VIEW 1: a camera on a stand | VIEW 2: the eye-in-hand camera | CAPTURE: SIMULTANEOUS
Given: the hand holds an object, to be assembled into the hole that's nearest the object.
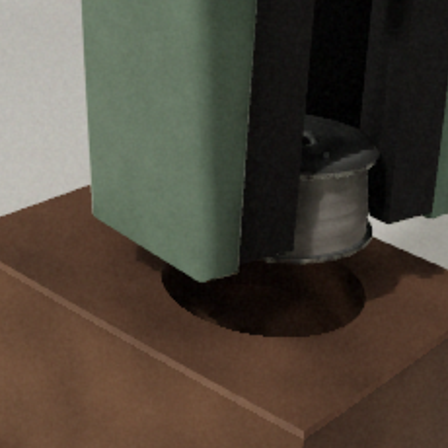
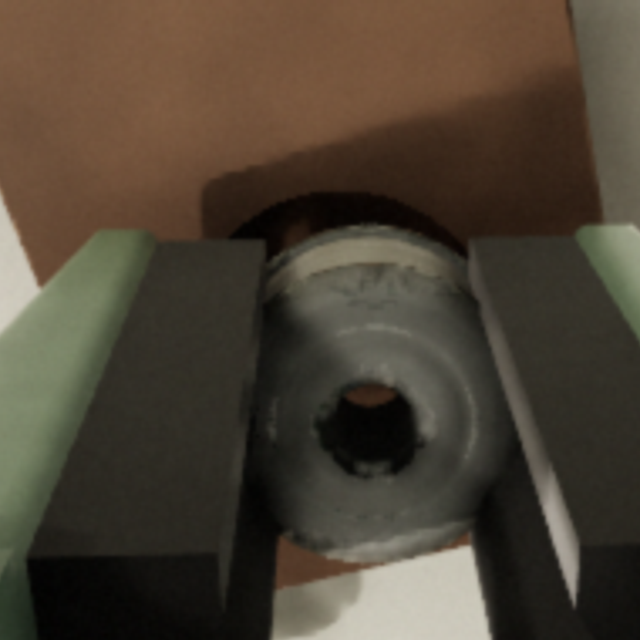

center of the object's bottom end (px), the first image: (279, 230)
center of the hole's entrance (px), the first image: (263, 282)
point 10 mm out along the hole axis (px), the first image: (275, 207)
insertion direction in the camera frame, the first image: [-0.15, 0.91, 0.39]
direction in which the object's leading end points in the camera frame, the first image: [-0.09, 0.94, 0.34]
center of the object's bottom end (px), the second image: (369, 368)
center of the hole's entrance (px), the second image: (343, 344)
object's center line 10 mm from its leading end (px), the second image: (373, 416)
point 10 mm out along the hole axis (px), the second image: (346, 399)
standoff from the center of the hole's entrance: 6.3 mm
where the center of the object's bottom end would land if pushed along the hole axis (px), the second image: (366, 335)
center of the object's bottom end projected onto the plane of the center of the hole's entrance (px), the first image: (271, 276)

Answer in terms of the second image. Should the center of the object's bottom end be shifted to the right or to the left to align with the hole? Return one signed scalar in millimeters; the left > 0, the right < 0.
1.9

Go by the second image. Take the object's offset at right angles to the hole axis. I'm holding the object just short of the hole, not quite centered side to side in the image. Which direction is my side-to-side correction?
Leftward.

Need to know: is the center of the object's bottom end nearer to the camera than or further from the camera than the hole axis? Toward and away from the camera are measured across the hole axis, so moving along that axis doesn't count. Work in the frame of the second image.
nearer

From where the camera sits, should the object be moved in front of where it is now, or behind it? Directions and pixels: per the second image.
behind

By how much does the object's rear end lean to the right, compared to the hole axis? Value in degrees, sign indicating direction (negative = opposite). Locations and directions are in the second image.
0

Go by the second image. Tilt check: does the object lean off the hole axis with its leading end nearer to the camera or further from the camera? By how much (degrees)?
5° further

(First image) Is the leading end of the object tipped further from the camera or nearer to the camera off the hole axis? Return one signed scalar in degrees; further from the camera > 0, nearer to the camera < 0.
-3

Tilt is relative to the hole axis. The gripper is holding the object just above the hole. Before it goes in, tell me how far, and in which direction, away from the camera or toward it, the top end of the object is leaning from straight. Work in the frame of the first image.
3 degrees, away from the camera

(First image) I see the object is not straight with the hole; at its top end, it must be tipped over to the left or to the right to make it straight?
It must be tipped to the right.

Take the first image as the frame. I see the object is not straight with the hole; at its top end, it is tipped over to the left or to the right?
It is tipped to the left.
